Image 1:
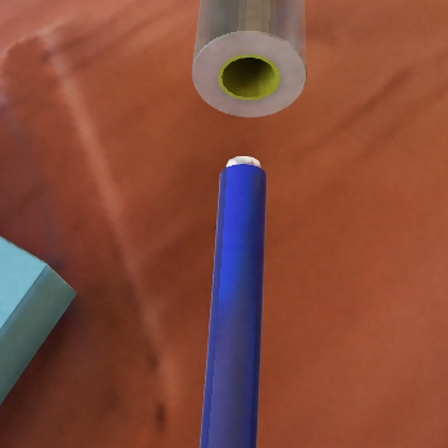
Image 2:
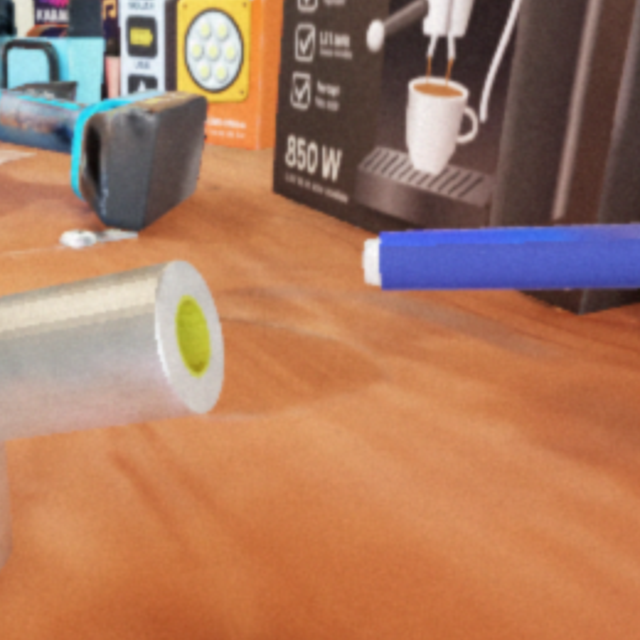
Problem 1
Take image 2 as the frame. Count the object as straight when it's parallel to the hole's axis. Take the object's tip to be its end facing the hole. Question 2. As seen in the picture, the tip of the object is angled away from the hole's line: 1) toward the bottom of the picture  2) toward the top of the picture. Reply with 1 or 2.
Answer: 2

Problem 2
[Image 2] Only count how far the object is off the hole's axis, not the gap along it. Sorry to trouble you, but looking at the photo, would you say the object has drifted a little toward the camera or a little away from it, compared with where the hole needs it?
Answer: toward

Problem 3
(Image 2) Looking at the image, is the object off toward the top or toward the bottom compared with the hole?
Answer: It's off toward the top of the image.

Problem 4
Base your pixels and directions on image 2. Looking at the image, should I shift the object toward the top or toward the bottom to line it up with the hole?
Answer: Shift it toward the bottom of the image.

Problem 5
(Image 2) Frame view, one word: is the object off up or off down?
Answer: up

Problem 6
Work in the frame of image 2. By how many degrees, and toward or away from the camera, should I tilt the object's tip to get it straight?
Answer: 2.3 degrees, away from the camera.

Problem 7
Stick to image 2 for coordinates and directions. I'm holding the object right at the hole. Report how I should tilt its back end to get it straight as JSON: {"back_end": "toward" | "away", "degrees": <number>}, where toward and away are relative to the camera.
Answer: {"back_end": "toward", "degrees": 2.3}

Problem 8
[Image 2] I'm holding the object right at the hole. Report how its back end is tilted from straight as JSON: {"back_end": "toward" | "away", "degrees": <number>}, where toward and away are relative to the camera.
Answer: {"back_end": "away", "degrees": 2.3}
